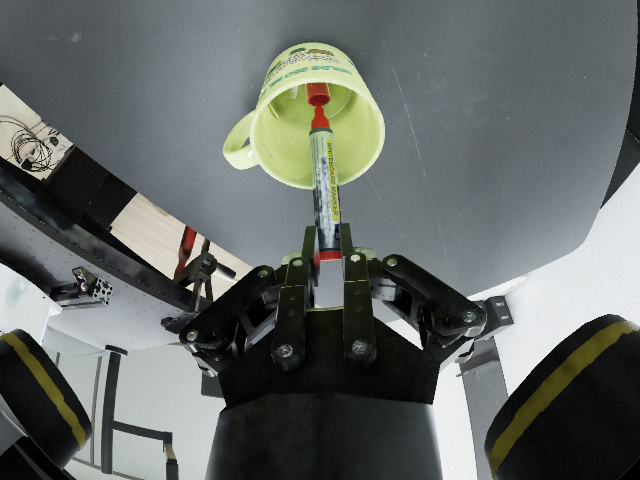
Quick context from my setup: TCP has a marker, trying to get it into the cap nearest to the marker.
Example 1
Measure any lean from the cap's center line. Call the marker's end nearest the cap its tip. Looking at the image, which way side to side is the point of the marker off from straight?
Right

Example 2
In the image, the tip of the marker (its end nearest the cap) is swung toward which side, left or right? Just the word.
right

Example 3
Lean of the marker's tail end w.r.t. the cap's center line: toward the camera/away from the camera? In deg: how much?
Toward, 1°

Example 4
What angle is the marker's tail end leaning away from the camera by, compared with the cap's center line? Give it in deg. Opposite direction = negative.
-1

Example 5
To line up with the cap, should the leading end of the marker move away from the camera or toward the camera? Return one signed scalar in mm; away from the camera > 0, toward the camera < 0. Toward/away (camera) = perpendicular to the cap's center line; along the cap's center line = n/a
-1

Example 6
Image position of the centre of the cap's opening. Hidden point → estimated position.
(318, 100)

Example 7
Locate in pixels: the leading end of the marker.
(318, 103)

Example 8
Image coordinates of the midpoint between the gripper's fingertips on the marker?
(329, 237)

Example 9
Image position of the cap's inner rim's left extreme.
(309, 101)

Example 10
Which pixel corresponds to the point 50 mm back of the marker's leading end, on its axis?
(323, 161)

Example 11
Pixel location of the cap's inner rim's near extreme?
(318, 94)

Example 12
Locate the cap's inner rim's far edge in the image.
(319, 105)

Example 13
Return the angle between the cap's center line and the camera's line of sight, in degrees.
56°

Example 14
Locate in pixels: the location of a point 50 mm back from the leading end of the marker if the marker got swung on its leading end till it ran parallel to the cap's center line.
(327, 161)

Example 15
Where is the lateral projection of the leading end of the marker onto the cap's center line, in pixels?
(319, 101)

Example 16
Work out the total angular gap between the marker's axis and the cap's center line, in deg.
3°
